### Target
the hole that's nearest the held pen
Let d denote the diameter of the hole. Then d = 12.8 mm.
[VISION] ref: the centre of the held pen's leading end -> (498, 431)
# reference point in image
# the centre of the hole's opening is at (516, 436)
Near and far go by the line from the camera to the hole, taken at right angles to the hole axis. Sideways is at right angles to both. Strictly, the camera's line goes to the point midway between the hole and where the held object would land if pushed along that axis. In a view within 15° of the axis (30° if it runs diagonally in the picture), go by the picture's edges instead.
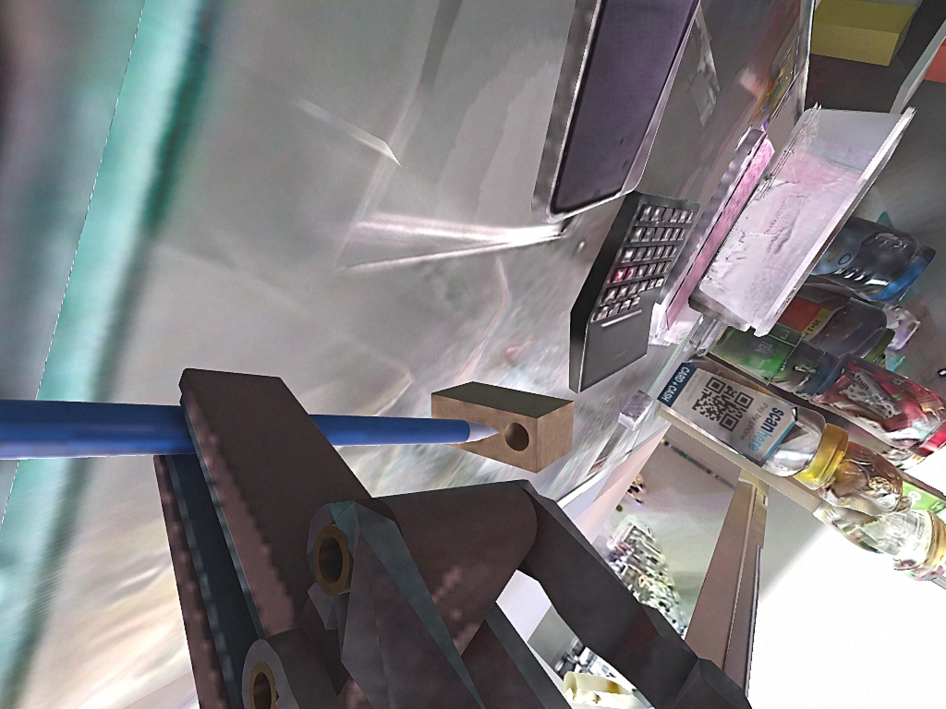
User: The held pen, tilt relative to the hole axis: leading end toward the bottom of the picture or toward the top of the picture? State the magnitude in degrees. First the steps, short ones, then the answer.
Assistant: Leading end at (498, 431)
50 mm back along its center line: (400, 431)
If it were straight, that would be at (404, 474)
The difference has a component of 40.8 px toward the top of the picture
At about 3.28 px/mm, that's 40.8 / 3.28 = 12.4 mm
Its tail end leans asin(12.4 / 50) = 14° that way, so its leading end points toward the bottom of the picture
So: Down, 14°
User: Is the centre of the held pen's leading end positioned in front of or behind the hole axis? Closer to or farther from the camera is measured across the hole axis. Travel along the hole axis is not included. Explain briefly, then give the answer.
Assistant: Leading end at (498, 431), hole at (516, 436)
Gap along the axis ≈ 20.6 mm
Pushed straight in, it lands at (526, 418)
Its miss has a component of 16.9 px toward the viewer
Scale that way ≈ 1.85 px/mm
Offset = 16.9 / 1.85 = 9.1 mm
So: In front
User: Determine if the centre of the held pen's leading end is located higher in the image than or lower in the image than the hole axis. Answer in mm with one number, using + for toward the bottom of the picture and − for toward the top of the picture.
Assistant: -5.1
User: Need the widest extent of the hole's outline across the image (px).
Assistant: 30 px
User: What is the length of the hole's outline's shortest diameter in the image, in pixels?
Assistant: 23 px
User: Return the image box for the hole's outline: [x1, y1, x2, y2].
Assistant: [504, 422, 529, 451]
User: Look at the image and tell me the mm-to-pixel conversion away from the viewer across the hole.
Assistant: 1.8
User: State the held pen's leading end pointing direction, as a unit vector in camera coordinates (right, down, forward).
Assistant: [0.65, 0.13, 0.75]
